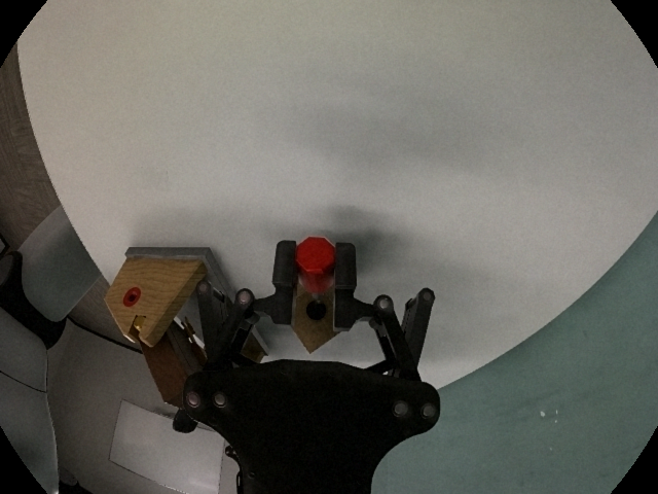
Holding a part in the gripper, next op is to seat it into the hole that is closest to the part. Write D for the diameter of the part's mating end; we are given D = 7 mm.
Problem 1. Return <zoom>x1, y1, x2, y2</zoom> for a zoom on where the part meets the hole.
<zoom>280, 220, 390, 330</zoom>
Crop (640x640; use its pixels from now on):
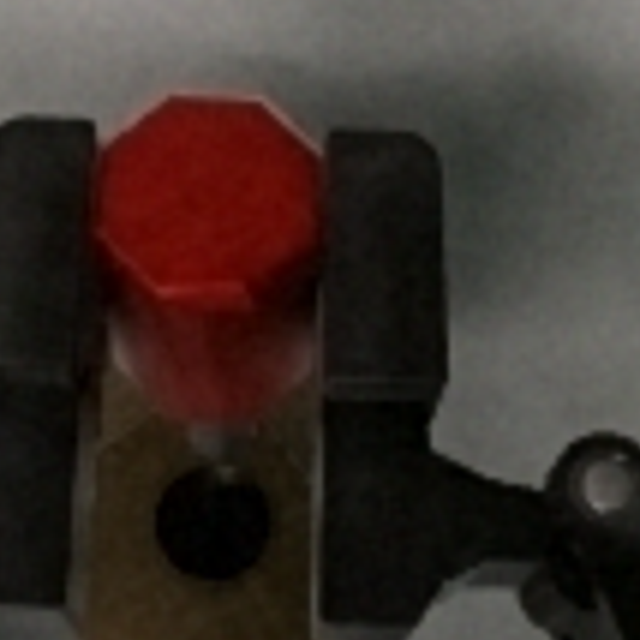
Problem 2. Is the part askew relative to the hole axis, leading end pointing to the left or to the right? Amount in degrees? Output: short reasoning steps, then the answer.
Leading end at (221, 430)
50 mm back along its center line: (209, 219)
If it were straight, that would be at (148, 331)
The difference has a component of 57.3 px to the right
At about 14.53 px/mm, that's 57.3 / 14.53 = 3.9 mm
Its rear end leans asin(3.9 / 50) = 4° that way, so its leading end points to the left
Final answer: Left, 4°
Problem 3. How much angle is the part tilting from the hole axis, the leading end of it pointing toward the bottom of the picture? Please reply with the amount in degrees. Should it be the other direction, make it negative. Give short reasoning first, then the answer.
Leading end at (221, 430)
50 mm back along its center line: (209, 219)
If it were straight, that would be at (148, 331)
The difference has a component of 114.3 px toward the top of the picture
At about 14.23 px/mm, that's 114.3 / 14.23 = 8.0 mm
Its rear end leans asin(8.0 / 50) = 9° that way, so its leading end points toward the bottom of the picture
Final answer: 9
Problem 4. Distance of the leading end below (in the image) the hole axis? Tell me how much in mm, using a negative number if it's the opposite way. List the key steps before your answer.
Leading end at (221, 430), hole at (212, 522)
Gap along the axis ≈ 5.6 mm
Pushed straight in, it lands at (226, 438)
Its miss has a component of 84.8 px toward the top of the picture
Scale that way ≈ 9.6 px/mm
Offset = 84.8 / 9.6 = 8.8 mm
Final answer: -8.8
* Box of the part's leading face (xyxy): [187, 398, 255, 463]
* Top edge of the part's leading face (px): (221, 398)
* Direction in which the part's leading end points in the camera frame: [-0.02, 0.46, 0.89]
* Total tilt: 10°
